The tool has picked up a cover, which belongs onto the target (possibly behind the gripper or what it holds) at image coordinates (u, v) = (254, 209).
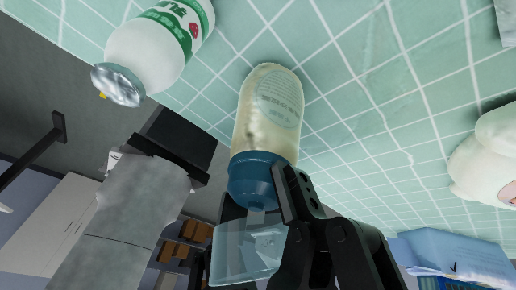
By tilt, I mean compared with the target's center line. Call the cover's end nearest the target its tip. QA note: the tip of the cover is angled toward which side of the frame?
Left

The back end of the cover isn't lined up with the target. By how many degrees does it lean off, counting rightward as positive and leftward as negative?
+18°

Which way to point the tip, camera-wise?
Away from the camera.
